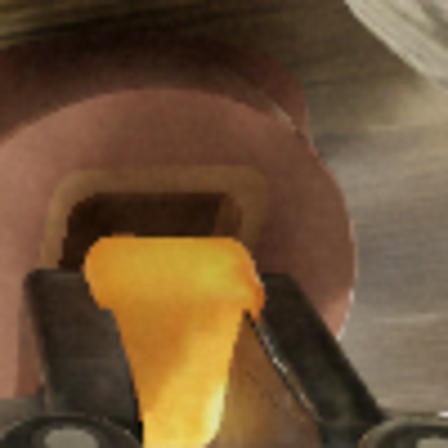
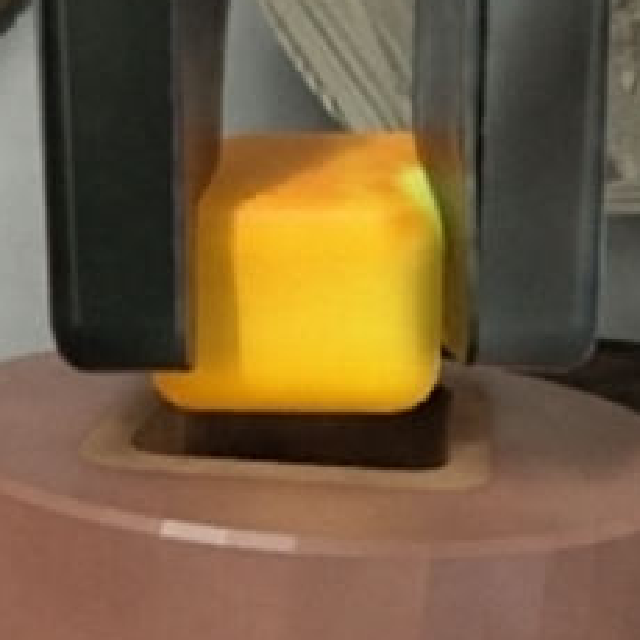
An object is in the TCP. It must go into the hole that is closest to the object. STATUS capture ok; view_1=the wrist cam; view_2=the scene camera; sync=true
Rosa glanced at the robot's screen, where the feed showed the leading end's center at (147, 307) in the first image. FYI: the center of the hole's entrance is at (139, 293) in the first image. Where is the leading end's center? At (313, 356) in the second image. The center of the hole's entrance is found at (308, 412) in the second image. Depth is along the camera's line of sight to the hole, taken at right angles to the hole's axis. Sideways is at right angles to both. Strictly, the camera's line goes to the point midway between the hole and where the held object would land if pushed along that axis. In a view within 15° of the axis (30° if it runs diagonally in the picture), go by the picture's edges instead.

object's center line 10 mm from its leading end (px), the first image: (160, 369)
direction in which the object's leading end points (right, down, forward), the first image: [0.02, -0.56, 0.83]
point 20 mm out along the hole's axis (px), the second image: (333, 85)
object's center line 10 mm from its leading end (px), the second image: (314, 199)
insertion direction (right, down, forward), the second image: [-0.06, 0.96, 0.26]
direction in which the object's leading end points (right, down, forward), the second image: [0.02, 0.90, 0.43]
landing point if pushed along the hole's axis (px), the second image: (309, 412)
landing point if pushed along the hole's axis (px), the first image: (140, 291)

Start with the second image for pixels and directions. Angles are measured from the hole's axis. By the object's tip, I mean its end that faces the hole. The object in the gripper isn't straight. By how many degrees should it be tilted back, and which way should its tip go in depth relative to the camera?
11°, tip toward the camera

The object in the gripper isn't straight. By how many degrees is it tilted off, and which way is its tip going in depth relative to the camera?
11°, tip away from the camera

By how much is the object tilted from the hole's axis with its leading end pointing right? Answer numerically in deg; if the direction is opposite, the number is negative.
4

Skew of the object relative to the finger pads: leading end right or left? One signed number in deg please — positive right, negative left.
0

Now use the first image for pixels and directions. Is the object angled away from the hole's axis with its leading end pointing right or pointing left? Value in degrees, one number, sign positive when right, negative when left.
9

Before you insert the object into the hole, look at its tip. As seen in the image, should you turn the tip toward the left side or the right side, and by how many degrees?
The left side, 9 degrees
